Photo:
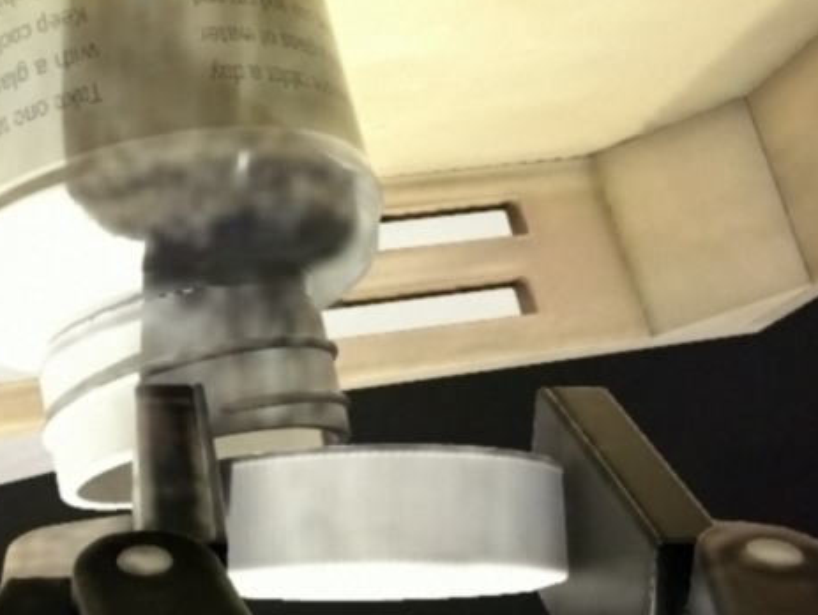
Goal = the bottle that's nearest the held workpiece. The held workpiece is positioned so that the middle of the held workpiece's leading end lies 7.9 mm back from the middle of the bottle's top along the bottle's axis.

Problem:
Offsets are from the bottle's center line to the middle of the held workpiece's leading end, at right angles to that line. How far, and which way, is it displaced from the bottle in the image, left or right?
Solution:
17.5 mm right
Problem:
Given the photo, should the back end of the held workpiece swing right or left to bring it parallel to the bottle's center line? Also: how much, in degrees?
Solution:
right, 12°
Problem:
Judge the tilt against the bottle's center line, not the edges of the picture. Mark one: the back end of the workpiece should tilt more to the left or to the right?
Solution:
right
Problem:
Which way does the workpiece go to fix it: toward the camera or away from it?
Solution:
Away from the camera, 17.1 mm.
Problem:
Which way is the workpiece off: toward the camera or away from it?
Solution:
Toward the camera, 17.1 mm.
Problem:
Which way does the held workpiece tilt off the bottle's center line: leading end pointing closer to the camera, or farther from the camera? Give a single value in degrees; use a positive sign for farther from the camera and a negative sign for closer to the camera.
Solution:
-2
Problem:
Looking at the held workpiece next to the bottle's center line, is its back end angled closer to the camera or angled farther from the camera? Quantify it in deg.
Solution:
farther, 2°
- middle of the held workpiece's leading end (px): [370, 475]
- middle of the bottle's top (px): [207, 469]
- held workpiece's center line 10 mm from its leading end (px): [374, 572]
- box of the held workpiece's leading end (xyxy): [180, 443, 565, 500]
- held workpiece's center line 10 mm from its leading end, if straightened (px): [394, 569]
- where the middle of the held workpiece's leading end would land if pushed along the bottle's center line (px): [352, 403]
